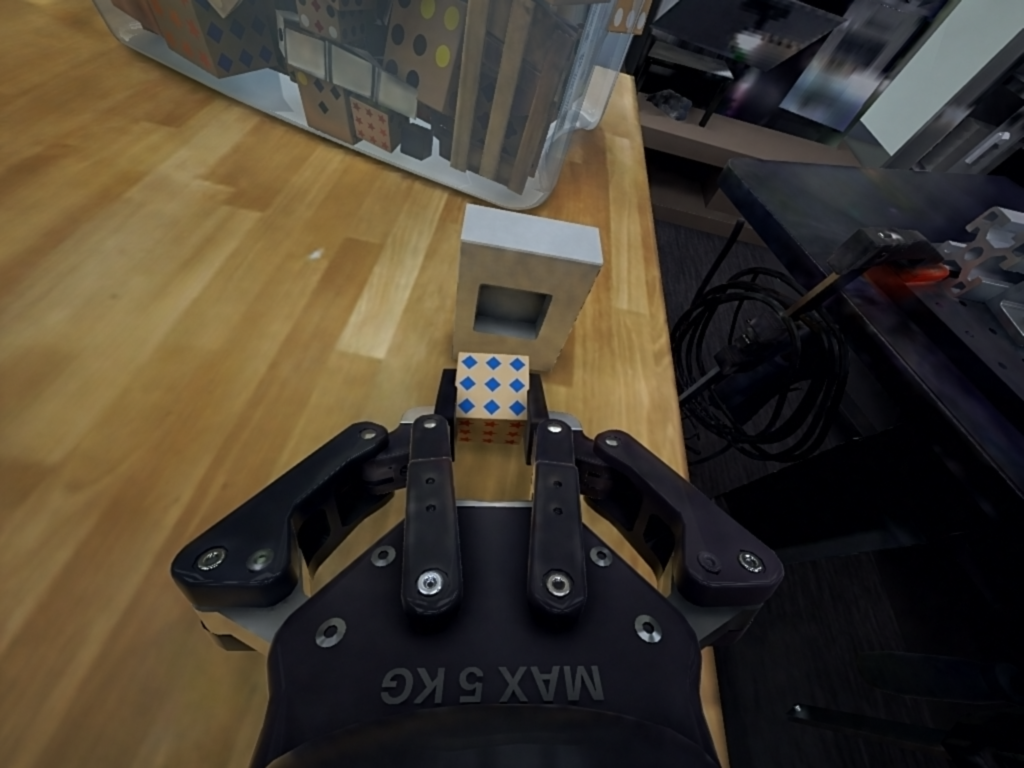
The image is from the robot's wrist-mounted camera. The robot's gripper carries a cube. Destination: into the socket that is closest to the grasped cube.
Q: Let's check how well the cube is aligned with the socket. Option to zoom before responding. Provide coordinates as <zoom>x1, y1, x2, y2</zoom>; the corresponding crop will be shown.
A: <zoom>400, 230, 610, 440</zoom>
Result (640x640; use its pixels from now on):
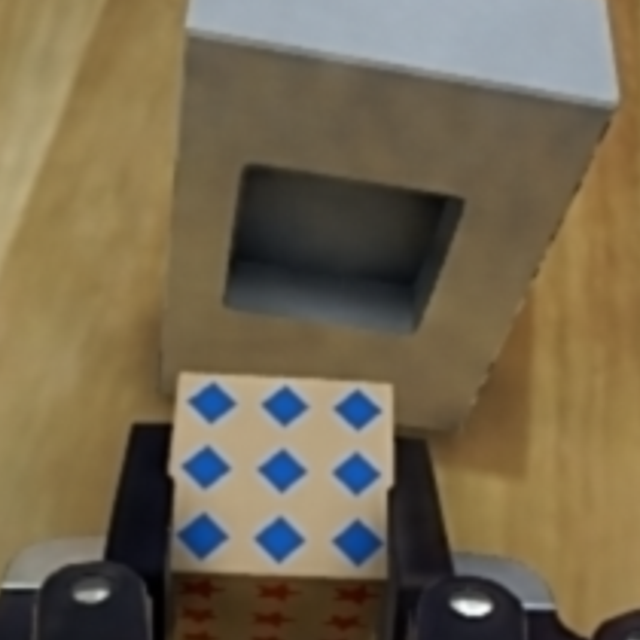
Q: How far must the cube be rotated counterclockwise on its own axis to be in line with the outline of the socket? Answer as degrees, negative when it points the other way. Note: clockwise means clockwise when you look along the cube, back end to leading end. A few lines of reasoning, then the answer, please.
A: Across its leading end, its midline runs from (183, 417) to (382, 432)
Matched to the socket, that would run from (183, 413) to (380, 437)
So it's rolled about 5° counterclockwise
=> -5
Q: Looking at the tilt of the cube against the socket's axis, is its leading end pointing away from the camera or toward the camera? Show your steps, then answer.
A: If it were straight, the cube would be seen about 56° from end-on
It's seen about 60° from end-on
Its back end leans 60 - 56 = 4° away from the camera, so its leading end points toward the camera
=> Toward
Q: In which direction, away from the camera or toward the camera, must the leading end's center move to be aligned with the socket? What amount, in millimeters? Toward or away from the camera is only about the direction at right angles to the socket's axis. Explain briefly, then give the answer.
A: Leading end at (283, 425), socket at (337, 256)
Gap along the axis ≈ 28.9 mm
Pushed straight in, it lands at (293, 279)
Its miss has a component of 25.9 px away from the camera
Scale that way ≈ 4.21 px/mm
Offset = 25.9 / 4.21 = 6.2 mm
=> Toward, 6.2 mm
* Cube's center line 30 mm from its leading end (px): (270, 613)
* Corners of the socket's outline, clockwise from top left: (242, 161), (468, 197), (416, 336), (221, 308)
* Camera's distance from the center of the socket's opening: 18.6 cm
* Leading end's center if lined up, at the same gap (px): (330, 404)
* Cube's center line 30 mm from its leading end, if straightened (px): (270, 606)
